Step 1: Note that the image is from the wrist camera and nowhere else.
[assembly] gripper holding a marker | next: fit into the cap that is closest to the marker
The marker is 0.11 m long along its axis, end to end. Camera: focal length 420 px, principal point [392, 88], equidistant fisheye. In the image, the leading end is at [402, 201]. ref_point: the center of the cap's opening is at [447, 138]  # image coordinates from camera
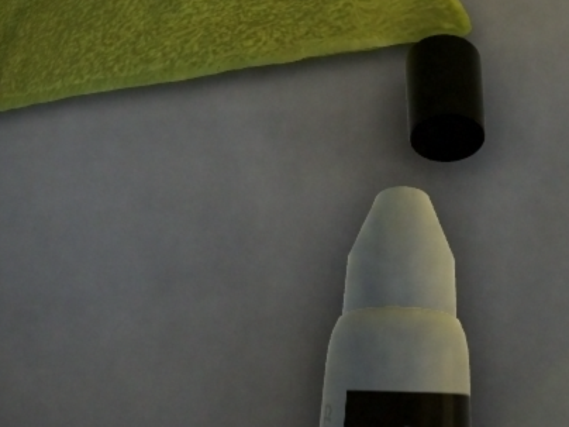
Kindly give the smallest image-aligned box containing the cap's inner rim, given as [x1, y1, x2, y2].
[410, 112, 484, 161]

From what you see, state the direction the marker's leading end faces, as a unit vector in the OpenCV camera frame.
[0.04, -0.68, 0.73]

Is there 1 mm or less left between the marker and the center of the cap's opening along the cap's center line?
No

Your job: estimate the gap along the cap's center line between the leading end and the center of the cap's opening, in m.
0.021 m

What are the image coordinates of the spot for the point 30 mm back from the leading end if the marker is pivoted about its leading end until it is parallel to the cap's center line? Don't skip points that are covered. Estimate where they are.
[393, 408]

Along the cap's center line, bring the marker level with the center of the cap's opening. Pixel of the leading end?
[406, 103]

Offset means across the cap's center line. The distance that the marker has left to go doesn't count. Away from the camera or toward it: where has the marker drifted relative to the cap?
Toward it

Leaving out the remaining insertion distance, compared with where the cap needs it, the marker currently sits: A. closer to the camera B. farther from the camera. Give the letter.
A
